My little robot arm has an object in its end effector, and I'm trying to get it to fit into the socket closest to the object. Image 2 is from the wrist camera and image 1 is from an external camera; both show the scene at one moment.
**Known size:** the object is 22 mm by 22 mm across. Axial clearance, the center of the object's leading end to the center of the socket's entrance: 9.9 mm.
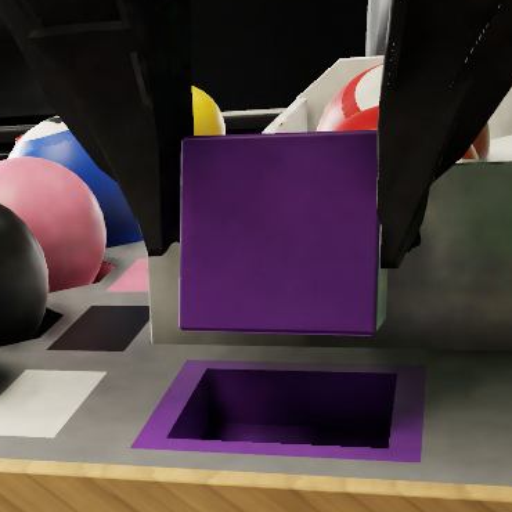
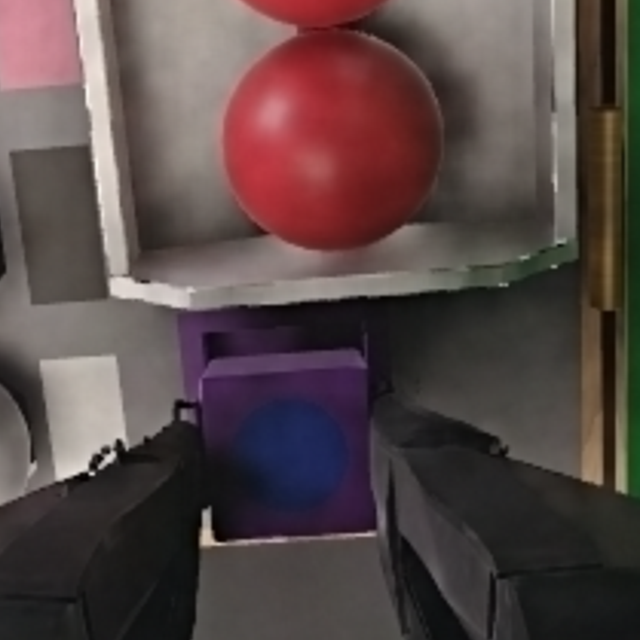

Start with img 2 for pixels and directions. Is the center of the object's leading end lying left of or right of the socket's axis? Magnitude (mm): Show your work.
Leading end at (289, 426), socket at (288, 403)
Gap along the axis ≈ 9.9 mm
Pushed straight in, it lands at (288, 402)
Its miss has a component of 0.3 px right
Scale that way ≈ 6.45 px/mm
Offset = 0.3 / 6.45 = 0.0 mm
=> 0.0 mm
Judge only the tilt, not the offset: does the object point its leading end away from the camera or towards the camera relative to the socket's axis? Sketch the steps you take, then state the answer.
Leading end at (289, 426)
20 mm back along its center line: (290, 452)
If it were straight, that would be at (291, 485)
The difference has a component of 31.4 px towards the camera
At about 6.95 px/mm, that's 31.4 / 6.95 = 4.5 mm
Its back end leans asin(4.5 / 20) = 13° that way, so its leading end points away from the camera
=> Away
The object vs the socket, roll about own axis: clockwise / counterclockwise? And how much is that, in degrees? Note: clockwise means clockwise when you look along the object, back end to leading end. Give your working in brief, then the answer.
Across its leading end, its midline runs from (215, 432) to (364, 421)
Matched to the socket, that would run from (215, 430) to (364, 422)
So it's rolled about 1° counterclockwise
=> Counterclockwise, 1°
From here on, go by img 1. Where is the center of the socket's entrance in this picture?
(286, 404)
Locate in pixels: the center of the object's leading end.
(286, 326)
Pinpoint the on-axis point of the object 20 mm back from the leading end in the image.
(291, 158)
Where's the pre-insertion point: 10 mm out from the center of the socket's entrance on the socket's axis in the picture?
(285, 326)
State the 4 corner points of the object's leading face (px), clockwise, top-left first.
(177, 331), (213, 319), (385, 322), (376, 336)
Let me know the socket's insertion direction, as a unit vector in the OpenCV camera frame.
[0.09, 0.93, 0.34]
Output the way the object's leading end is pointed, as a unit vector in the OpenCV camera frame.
[0.00, 0.99, 0.14]
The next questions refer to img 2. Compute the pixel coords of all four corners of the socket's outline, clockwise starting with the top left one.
(200, 332), (367, 322), (373, 472), (213, 480)
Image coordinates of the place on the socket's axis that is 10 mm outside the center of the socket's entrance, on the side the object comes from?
(289, 428)
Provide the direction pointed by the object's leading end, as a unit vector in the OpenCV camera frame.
[0.06, -0.07, 1.00]
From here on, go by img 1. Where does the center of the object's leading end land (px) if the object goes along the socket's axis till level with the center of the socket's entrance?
(287, 403)
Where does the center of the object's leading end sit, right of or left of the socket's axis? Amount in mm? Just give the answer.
Right, 0.1 mm
